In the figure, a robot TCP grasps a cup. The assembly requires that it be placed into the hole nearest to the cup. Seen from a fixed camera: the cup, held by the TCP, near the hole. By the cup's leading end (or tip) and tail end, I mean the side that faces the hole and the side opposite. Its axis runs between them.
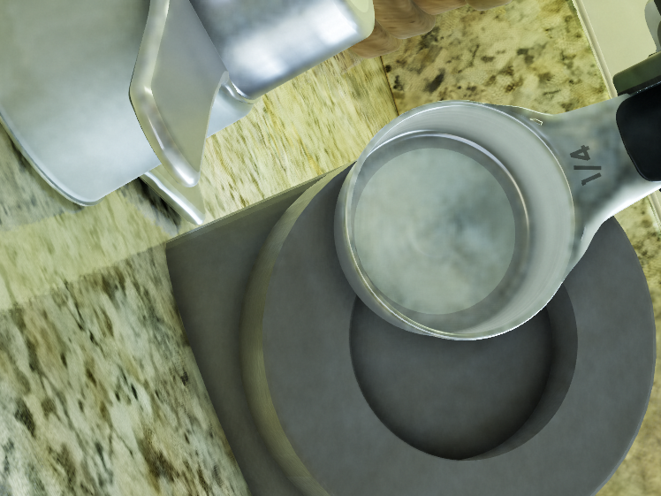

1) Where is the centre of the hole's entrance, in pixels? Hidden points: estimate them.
[465, 339]
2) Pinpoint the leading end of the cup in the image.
[434, 231]
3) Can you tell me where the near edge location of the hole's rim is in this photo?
[352, 368]
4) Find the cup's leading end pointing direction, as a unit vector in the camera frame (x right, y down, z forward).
[-0.23, 0.11, 0.97]
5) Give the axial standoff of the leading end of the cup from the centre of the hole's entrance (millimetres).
4.8 mm
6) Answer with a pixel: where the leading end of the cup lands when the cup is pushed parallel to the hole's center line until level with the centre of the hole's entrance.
[428, 233]
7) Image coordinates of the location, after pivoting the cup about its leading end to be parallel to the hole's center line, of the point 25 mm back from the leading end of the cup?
[466, 220]
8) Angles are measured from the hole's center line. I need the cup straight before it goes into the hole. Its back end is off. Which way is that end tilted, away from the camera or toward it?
Toward the camera.
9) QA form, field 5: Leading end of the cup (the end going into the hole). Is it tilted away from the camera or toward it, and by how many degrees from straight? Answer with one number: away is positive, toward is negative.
3°
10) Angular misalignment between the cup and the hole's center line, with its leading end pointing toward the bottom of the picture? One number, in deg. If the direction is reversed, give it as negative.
1
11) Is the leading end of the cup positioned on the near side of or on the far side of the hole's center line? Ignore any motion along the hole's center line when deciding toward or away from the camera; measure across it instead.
Near side
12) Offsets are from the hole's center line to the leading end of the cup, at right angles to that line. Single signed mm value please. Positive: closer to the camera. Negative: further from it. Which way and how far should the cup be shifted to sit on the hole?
-2.6
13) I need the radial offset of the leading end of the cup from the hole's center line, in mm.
29.0 mm
